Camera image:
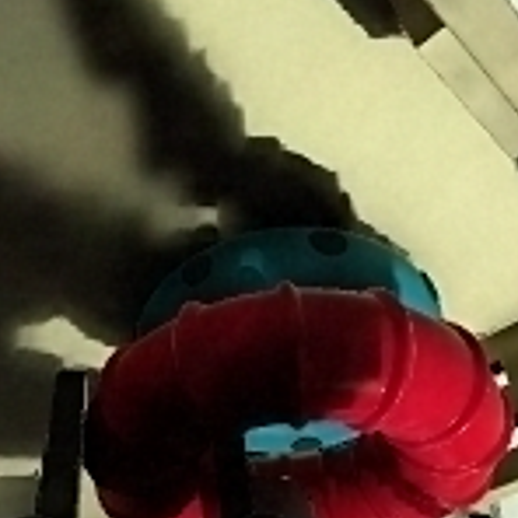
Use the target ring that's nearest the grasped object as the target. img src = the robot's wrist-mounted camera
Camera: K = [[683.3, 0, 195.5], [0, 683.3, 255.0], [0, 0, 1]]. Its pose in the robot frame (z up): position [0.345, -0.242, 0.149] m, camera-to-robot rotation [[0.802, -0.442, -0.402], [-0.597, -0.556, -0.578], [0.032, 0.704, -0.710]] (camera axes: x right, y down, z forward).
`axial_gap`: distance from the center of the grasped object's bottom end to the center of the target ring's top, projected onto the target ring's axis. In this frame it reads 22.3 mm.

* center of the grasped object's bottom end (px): x=282, y=390
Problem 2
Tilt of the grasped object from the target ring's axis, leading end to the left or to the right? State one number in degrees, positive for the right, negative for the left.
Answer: 1
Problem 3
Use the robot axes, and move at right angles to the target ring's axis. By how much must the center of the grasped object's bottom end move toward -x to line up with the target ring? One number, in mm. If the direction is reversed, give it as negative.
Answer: 12.8
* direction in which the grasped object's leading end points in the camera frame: [-0.02, -0.71, 0.70]
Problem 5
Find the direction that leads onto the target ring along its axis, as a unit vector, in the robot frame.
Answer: [0.00, 0.00, -1.00]
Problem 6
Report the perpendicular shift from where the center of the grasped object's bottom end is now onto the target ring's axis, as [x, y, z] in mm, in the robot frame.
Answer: [-12.8, -32.0, 0.0]
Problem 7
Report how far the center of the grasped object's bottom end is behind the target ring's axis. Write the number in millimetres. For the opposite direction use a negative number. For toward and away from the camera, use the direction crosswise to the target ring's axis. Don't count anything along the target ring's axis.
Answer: -34.3
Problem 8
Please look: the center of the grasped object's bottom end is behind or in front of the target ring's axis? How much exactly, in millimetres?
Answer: 34.3 mm in front
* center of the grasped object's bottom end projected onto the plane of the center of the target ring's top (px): x=272, y=320
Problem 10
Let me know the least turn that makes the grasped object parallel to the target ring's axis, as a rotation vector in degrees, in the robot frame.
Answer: [0, 1, 0]
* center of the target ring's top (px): x=292, y=390
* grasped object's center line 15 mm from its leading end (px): x=289, y=445
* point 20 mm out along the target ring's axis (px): x=302, y=449
